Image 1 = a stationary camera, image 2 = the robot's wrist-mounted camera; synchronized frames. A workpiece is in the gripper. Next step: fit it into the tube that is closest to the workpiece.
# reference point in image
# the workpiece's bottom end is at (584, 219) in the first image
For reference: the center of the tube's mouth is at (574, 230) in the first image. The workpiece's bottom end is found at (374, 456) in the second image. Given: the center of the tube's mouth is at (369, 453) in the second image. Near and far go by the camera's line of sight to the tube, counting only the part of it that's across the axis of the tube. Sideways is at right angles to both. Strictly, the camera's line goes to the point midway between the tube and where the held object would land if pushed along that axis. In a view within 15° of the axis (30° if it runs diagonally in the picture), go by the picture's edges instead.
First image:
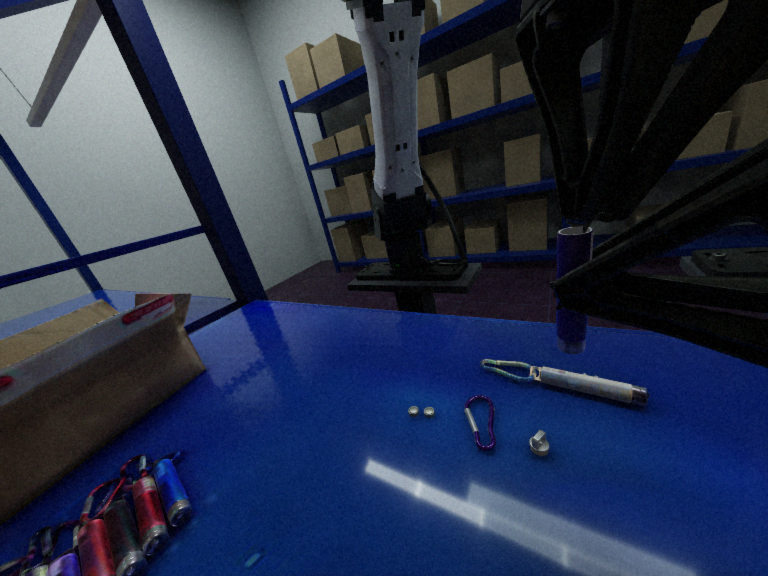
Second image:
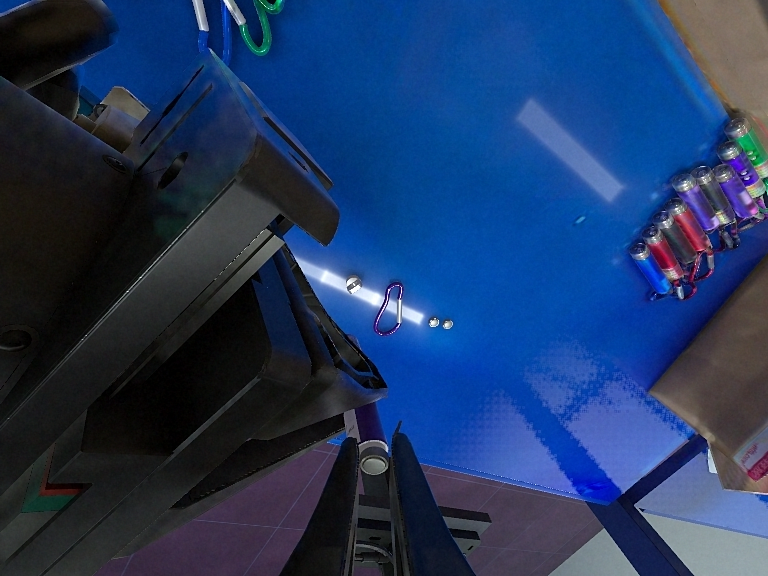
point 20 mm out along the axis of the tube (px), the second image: (382, 517)
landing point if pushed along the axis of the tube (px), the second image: (370, 439)
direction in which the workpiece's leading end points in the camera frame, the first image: [0.01, 0.90, 0.44]
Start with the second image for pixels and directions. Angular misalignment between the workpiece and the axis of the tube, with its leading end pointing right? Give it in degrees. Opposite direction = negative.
11
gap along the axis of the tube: 5.9 mm
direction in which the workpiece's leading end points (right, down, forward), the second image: [-0.01, -0.39, 0.92]
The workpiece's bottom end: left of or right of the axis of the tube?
right
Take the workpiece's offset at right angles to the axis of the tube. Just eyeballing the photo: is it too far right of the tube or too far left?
It's too far right.
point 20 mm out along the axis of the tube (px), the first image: (576, 182)
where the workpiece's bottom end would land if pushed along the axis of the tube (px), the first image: (584, 233)
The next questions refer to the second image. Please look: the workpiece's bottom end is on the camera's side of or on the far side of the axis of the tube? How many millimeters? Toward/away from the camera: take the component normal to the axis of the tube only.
camera's side, 6.2 mm
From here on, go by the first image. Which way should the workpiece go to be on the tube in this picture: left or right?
left
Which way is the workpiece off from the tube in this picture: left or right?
right
